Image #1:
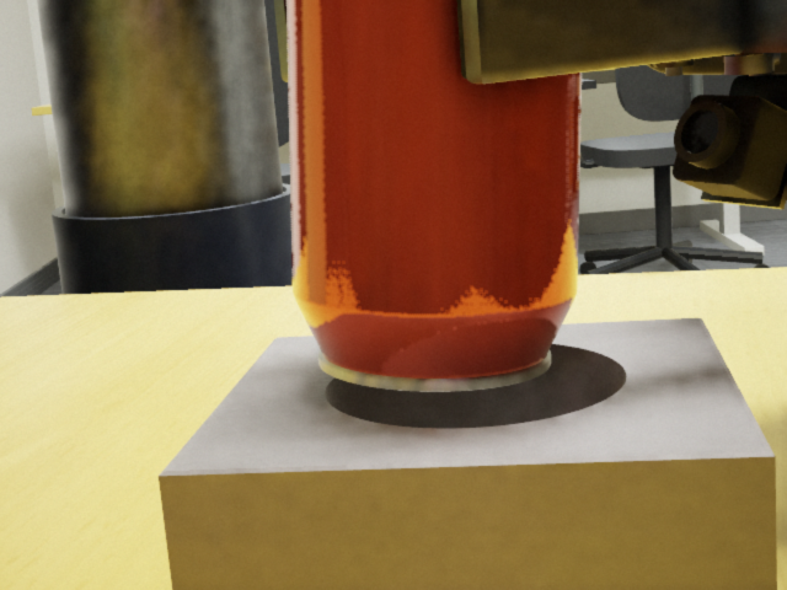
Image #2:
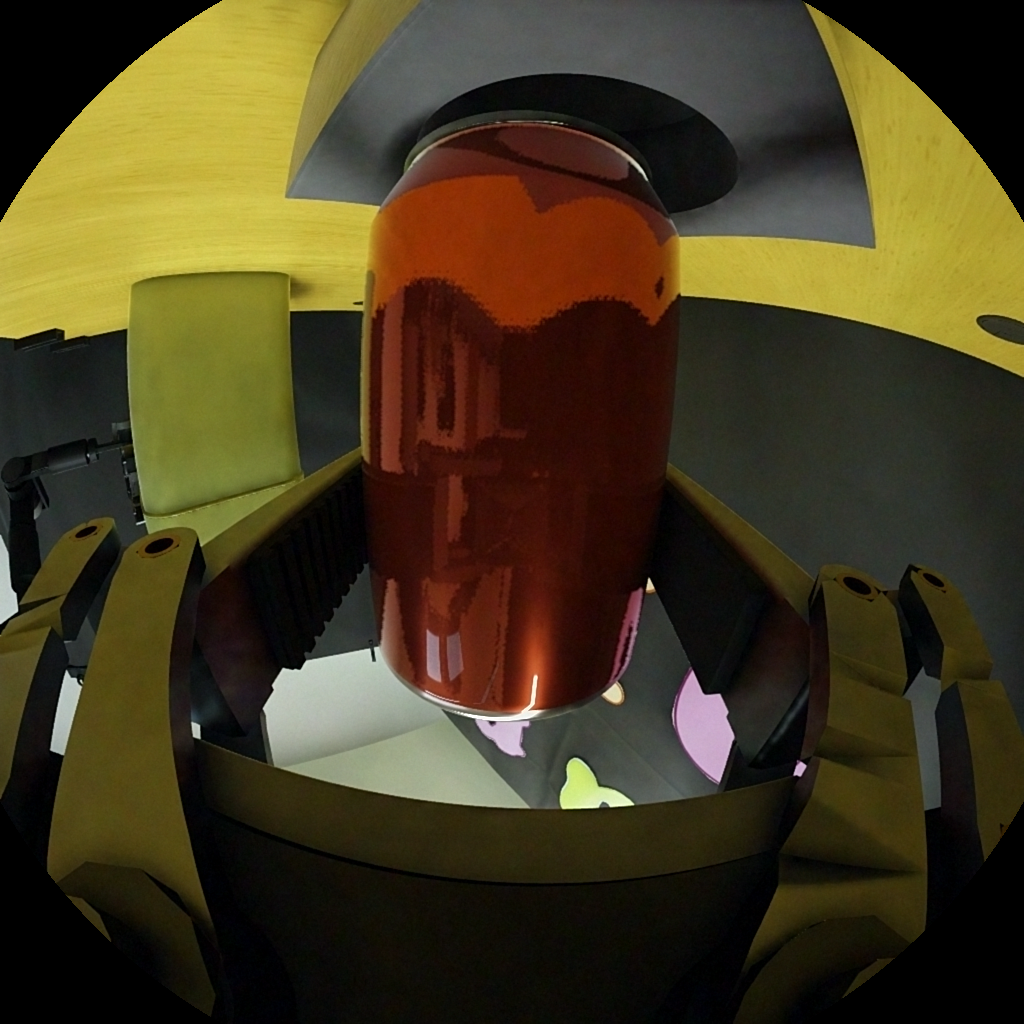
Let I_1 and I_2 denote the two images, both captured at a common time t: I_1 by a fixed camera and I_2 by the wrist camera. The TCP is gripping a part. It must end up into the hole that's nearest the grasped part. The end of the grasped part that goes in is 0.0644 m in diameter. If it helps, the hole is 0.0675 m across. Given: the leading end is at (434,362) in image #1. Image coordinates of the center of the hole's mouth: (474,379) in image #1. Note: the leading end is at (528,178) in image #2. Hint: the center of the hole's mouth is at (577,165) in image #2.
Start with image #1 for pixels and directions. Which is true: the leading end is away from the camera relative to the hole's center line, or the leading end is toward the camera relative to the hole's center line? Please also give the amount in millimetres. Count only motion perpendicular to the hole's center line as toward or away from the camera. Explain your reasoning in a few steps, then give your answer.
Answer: Image #1: leading end at (434,362), hole at (474,379)
Image #2: leading end at (528,178), hole at (577,165)
Let g be the gap along the axis, d the offset away from image #1's camera, and s the offset to the right in image #1
s ≈ -8.8 mm
In image #1 it looks 4.6 mm out along the axis: 0.96 g + 0.28 d = 4.6
In image #2 it looks -10.7 mm across the axis (right is positive): -0.75 d + 0.66 s = -10.7
Solving: g = 2.9 mm, d = 6.5 mm
=> 6.5 mm away
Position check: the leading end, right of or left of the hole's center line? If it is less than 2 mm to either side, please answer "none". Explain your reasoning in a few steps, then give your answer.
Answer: Leading end at (434,362), hole at (474,379)
Gap along the axis ≈ 3.0 mm
Pushed straight in, it lands at (435,374)
Its miss has a component of 38.5 px left
Scale that way ≈ 4.39 px/mm
Offset = 38.5 / 4.39 = 8.8 mm
=> left
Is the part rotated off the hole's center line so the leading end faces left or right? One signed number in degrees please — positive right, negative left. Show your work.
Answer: Leading end at (434,362)
50 mm back along its center line: (434,144)
If it were straight, that would be at (418,145)
The difference has a component of 15.6 px right
At about 4.5 px/mm, that's 15.6 / 4.5 = 3.5 mm
Its tail end leans asin(3.5 / 50) = 4° that way, so its leading end points left
=> -4
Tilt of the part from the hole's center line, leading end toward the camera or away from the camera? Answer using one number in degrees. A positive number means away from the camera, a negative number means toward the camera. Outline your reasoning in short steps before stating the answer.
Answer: If it were straight, the part would be seen about 75° from end-on
It's seen about 76° from end-on
Its tail end leans 76 - 75 = 1° away from the camera, so its leading end points toward the camera
=> -1
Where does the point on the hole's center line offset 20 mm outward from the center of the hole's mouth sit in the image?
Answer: (468,293)
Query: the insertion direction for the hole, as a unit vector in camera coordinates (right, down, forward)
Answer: [0.08, 0.97, 0.21]
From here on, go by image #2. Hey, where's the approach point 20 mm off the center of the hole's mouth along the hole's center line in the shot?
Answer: (573,245)
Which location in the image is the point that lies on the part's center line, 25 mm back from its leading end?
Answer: (523,277)
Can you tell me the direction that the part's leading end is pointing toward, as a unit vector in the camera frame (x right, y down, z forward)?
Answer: [0.05, -0.95, -0.31]
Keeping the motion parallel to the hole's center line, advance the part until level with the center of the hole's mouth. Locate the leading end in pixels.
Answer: (528,167)
